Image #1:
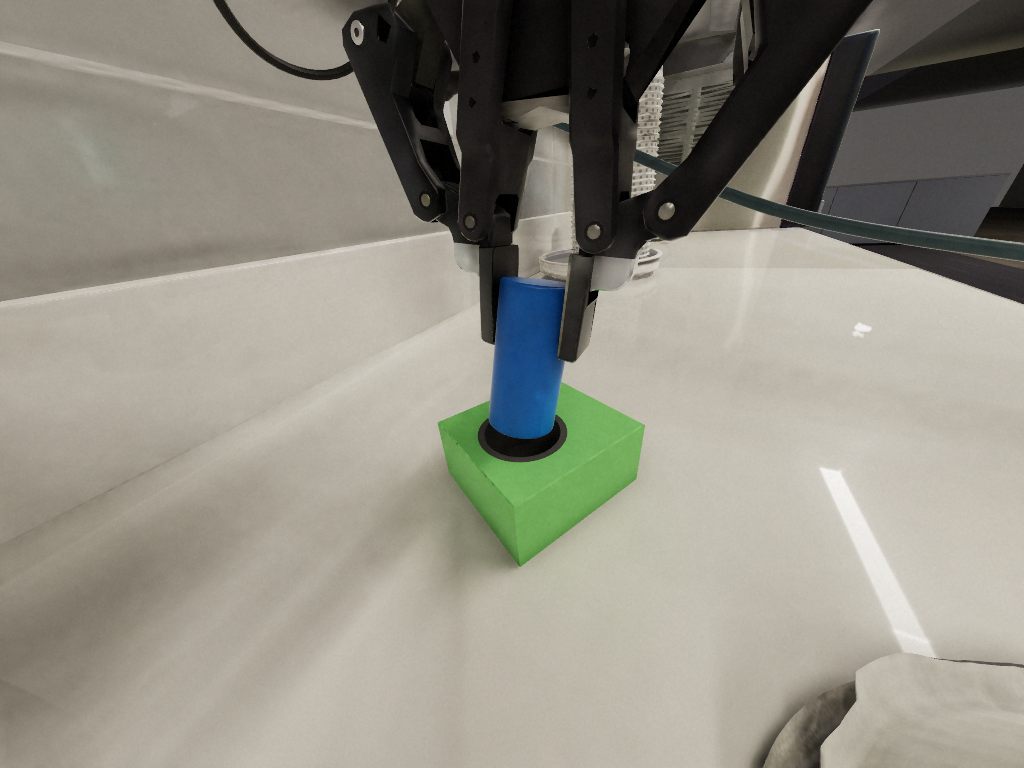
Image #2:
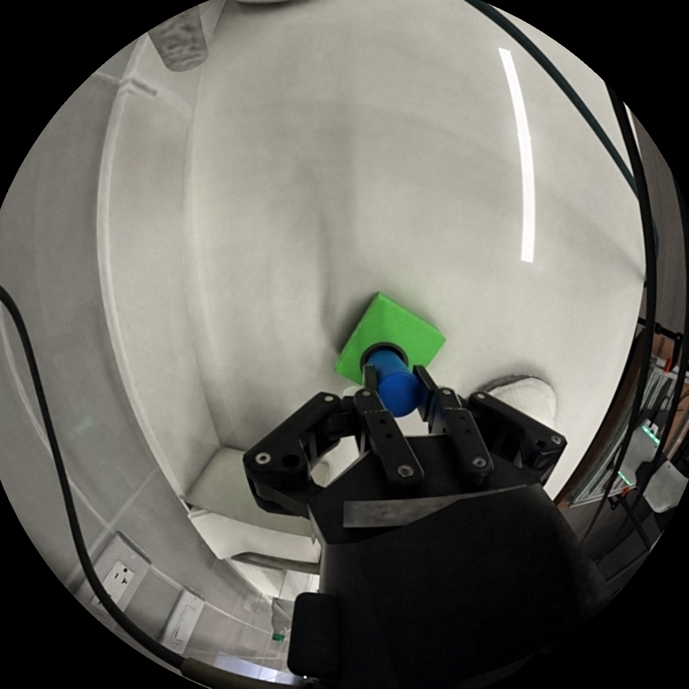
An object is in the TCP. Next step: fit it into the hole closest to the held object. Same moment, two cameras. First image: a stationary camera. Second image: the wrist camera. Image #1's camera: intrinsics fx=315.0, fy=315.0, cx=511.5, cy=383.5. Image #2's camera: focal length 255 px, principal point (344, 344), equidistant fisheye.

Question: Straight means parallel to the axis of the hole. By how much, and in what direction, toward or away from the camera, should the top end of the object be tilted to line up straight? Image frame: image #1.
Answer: 5.7° toward the camera
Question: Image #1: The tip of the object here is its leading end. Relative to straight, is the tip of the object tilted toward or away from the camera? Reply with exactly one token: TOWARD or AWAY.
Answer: TOWARD
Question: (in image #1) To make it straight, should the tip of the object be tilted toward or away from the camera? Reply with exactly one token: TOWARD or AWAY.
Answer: AWAY
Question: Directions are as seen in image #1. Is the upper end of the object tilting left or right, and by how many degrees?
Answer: Right, 10.2 degrees
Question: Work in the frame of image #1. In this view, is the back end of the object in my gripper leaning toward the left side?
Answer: No
